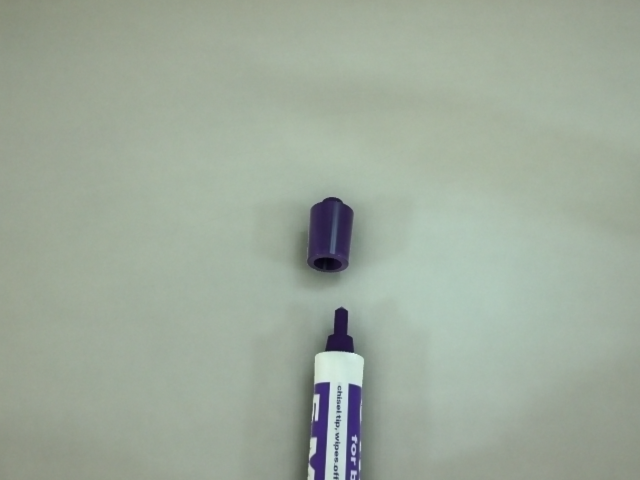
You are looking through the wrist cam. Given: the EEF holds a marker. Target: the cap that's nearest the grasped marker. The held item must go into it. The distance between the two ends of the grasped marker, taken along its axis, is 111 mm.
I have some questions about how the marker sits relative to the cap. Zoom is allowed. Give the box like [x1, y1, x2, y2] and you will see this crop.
[260, 230, 430, 400]
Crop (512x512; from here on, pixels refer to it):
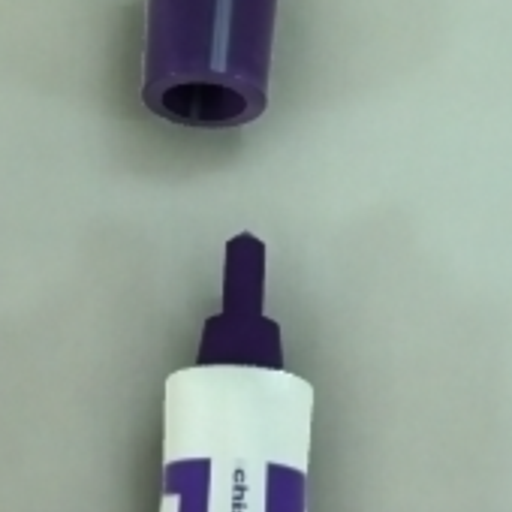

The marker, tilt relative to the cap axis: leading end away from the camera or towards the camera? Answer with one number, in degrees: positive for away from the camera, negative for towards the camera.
0

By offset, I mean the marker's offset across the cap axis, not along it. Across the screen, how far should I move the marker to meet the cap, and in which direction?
7 mm to the left

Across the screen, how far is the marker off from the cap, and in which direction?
7 mm to the right
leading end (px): (246, 229)
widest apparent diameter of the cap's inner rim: 86 px
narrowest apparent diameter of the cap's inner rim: 38 px
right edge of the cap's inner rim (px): (246, 105)
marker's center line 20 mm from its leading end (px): (238, 392)
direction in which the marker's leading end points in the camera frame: [0.07, -0.87, 0.49]
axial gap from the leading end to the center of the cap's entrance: 17 mm
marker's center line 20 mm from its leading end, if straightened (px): (236, 391)
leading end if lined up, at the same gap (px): (193, 227)
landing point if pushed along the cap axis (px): (254, 103)
